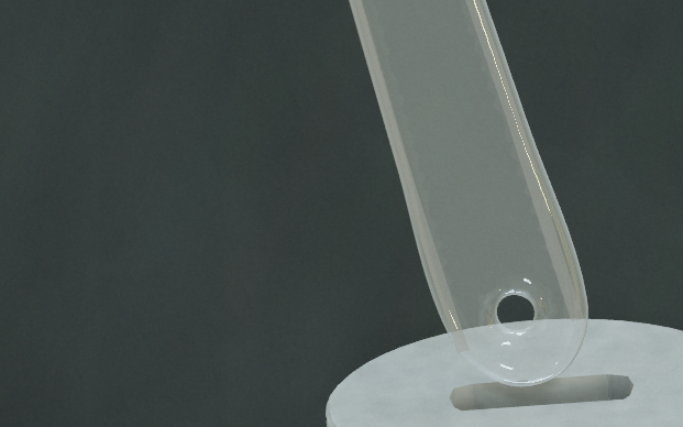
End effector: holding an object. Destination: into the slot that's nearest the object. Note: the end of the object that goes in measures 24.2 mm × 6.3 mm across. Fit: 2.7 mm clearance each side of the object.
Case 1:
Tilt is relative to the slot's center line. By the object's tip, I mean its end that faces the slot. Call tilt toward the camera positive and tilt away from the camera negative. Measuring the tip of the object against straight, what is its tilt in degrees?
+5°
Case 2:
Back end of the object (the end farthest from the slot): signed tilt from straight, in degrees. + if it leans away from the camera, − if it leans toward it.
5°
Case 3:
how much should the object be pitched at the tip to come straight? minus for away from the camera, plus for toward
-5°
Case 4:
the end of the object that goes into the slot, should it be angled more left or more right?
left
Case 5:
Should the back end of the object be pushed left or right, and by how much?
Right, 14°
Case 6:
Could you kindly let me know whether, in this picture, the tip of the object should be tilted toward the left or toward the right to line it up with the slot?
The tip should be tilted toward the left.
